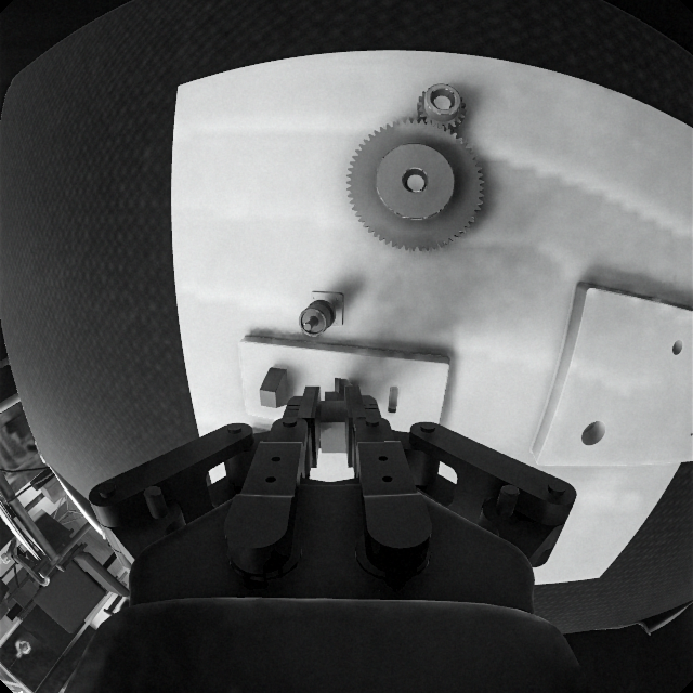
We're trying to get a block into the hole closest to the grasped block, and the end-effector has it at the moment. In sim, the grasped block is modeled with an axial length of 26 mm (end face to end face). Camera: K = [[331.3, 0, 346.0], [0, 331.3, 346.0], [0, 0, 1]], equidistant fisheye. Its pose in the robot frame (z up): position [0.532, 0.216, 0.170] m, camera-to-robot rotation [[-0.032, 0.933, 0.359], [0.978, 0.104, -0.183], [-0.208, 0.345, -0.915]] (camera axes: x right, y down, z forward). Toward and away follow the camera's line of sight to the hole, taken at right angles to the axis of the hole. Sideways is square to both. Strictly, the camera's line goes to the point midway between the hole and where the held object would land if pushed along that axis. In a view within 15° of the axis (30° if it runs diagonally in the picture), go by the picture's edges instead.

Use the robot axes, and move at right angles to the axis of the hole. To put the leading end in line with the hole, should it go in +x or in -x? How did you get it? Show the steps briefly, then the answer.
Move right ≈ 2.9 mm, along [0.35, 0.94, 0.00]
Move away from the camera ≈ -4.3 mm, along [0.94, -0.35, 0.00]
x: 2.9 × 0.35 + -4.3 × 0.94 = -3.0 mm
Final answer: -x
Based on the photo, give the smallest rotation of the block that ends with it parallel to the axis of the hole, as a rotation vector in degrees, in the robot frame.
[14, -9, 0]
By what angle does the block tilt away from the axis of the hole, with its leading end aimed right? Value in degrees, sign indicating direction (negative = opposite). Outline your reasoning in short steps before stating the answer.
Leading end at (333, 403)
20 mm back along its center line: (333, 429)
If it were straight, that would be at (323, 423)
The difference has a component of 11.6 px right
At about 2.06 px/mm, that's 11.6 / 2.06 = 5.6 mm
Its back end leans asin(5.6 / 20) = 16° that way, so its leading end points left
Final answer: -16
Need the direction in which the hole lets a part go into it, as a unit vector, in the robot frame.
[0.00, 0.00, -1.00]
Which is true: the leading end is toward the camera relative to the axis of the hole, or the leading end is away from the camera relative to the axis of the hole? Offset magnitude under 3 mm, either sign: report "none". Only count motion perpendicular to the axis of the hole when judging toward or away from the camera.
away
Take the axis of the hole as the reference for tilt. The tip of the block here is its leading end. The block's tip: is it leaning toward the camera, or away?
toward
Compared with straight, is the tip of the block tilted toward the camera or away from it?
The tip is tilted 4° toward the camera.
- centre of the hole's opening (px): (343, 394)
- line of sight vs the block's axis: 40°
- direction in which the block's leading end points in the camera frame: [-0.03, -0.50, 0.86]
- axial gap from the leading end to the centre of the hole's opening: 6.2 mm
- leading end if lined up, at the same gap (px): (340, 399)
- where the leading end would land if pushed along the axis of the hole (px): (335, 397)
